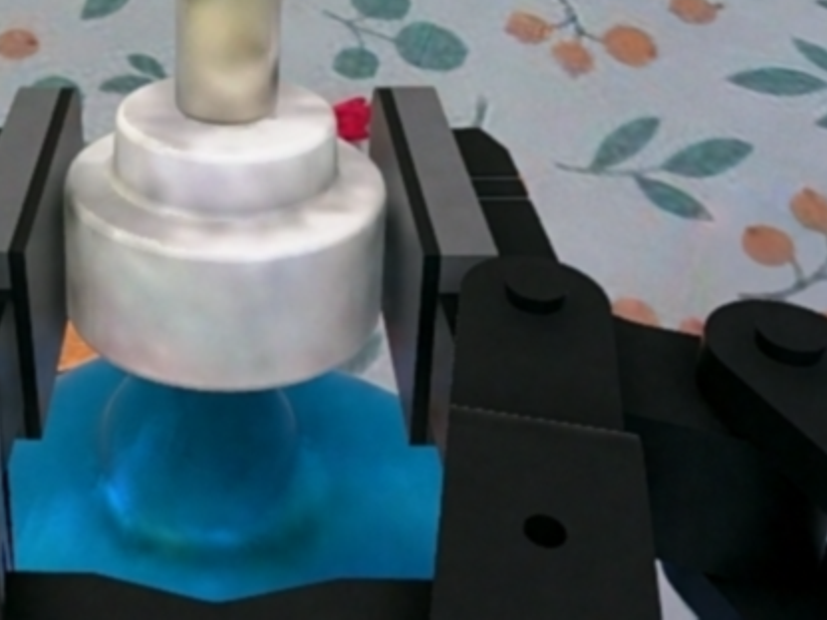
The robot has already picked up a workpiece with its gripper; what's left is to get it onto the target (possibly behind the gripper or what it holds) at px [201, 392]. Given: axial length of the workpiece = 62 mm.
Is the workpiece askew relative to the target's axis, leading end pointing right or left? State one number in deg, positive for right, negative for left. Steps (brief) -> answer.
Leading end at [221, 301]
30 mm back along its center line: [227, 57]
If it were straight, that would be at [231, 126]
The difference has a component of 5.8 px left
At about 9.74 px/mm, that's 5.8 / 9.74 = 0.6 mm
Its tail end leans asin(0.6 / 30) = 1° that way, so its leading end points right
Final answer: 1

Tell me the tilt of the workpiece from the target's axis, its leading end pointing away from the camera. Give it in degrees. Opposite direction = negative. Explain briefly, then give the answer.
If it were straight, the workpiece would be seen about 34° from end-on
It's seen about 59° from end-on
Its tail end leans 59 - 34 = 25° away from the camera, so its leading end points towards the camera
Final answer: -25

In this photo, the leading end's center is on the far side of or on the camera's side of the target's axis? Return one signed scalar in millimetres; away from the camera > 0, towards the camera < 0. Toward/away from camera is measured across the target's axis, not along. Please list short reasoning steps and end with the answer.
Leading end at [221, 301], target at [201, 392]
Gap along the axis ≈ 40.3 mm
Pushed straight on, it lands at [213, 465]
Its miss has a component of 72.7 px towards the camera
Scale that way ≈ 6.48 px/mm
Offset = 72.7 / 6.48 = 11.2 mm
Final answer: -11.2
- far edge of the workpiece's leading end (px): [225, 227]
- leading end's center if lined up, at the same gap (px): [207, 222]
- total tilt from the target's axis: 25 deg
